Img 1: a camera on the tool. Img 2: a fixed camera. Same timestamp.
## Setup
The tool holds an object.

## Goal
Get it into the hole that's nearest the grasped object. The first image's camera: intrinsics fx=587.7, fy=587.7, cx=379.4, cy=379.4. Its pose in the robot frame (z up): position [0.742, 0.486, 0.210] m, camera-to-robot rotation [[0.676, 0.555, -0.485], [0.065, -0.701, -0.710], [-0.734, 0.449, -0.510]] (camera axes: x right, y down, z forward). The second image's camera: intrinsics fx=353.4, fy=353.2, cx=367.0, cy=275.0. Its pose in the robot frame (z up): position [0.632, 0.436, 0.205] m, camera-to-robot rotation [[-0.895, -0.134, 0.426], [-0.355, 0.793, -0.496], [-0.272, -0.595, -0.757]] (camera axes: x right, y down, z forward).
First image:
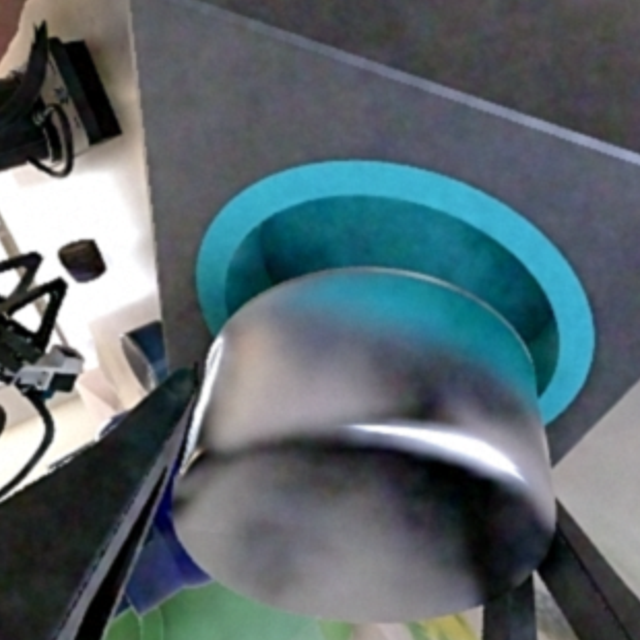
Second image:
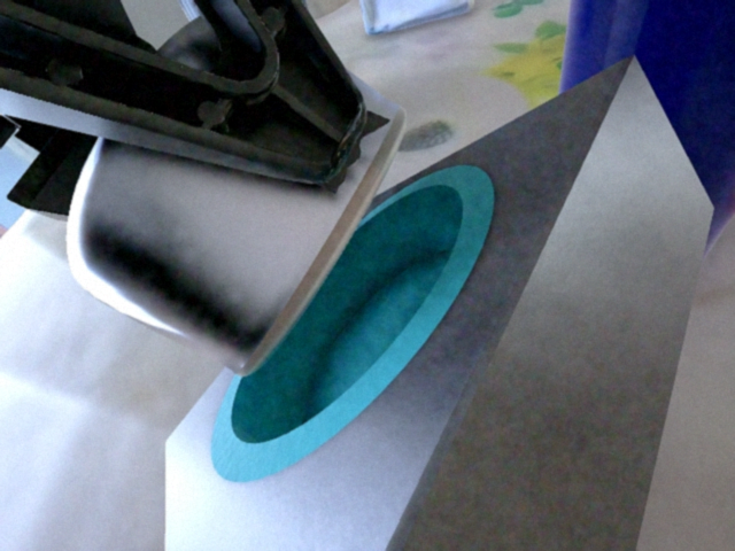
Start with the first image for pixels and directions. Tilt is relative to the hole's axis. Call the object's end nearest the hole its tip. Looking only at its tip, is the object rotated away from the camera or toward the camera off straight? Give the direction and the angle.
Away from the camera, 8°
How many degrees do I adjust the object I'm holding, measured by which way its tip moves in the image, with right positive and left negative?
10°
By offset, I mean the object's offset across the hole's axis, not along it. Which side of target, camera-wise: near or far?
Far.
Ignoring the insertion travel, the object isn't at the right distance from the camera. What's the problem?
It's too far from the camera.
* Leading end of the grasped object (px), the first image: [370, 397]
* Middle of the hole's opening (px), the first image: [385, 342]
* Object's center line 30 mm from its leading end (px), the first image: [364, 516]
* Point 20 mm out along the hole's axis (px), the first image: [362, 415]
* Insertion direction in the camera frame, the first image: [0.23, -0.76, 0.61]
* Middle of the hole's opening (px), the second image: [336, 294]
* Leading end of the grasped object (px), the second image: [325, 245]
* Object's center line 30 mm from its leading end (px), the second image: [210, 175]
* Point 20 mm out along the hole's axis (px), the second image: [272, 238]
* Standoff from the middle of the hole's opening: 9.5 mm
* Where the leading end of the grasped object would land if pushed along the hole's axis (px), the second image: [352, 270]
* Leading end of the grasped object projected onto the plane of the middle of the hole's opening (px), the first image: [380, 365]
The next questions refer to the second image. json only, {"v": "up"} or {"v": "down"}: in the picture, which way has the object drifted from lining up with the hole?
{"v": "up"}
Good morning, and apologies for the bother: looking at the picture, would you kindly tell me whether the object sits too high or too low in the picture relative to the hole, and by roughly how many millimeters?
Too high, by 7.2 mm
